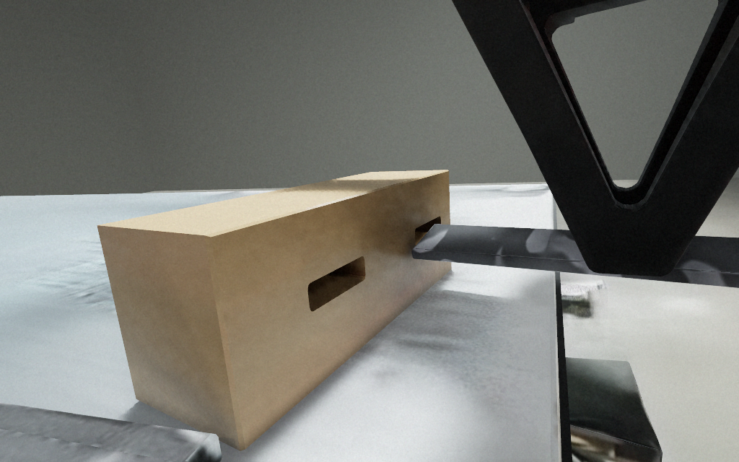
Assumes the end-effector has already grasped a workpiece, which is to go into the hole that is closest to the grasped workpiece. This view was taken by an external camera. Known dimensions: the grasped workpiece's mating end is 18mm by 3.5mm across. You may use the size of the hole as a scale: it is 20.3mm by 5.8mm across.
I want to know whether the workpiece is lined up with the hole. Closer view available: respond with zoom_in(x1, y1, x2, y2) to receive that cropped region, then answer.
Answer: zoom_in(390, 100, 690, 400)
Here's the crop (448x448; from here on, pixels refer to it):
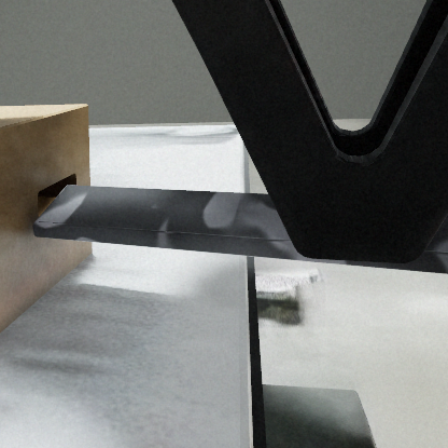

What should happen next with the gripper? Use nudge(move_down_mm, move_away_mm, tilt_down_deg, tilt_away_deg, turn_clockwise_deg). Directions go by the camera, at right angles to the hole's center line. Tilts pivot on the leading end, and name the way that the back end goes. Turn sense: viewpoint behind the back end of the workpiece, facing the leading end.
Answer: nudge(-3.0, 5.4, 0, -1, 11)

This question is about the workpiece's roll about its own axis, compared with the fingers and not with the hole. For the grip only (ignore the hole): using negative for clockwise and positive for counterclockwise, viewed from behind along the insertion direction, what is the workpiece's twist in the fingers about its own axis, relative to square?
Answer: 11°
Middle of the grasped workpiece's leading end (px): (50, 209)
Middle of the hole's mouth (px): (58, 195)
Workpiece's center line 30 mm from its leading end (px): (211, 220)
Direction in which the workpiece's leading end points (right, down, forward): [-0.86, -0.05, 0.51]
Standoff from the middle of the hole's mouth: 1 mm
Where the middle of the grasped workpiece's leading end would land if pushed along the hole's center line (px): (47, 209)
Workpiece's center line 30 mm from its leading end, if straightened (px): (211, 221)
